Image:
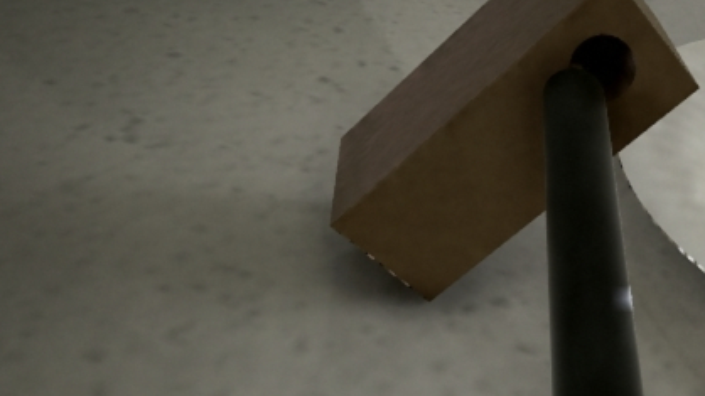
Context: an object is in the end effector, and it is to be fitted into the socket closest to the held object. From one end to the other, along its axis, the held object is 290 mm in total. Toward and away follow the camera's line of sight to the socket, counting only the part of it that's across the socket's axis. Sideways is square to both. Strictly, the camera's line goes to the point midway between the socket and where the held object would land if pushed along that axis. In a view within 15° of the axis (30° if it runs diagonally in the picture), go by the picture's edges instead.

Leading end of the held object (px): (573, 96)
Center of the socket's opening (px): (602, 69)
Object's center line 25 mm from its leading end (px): (579, 187)
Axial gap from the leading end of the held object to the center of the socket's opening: 2.9 mm
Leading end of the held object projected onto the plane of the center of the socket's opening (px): (570, 88)
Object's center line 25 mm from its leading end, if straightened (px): (600, 175)

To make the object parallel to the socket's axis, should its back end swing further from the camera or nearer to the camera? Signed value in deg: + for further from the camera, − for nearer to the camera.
-2

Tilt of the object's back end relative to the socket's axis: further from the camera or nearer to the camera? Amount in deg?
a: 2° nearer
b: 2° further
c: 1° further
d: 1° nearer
b

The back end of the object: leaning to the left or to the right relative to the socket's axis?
Left

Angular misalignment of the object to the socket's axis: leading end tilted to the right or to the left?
Right
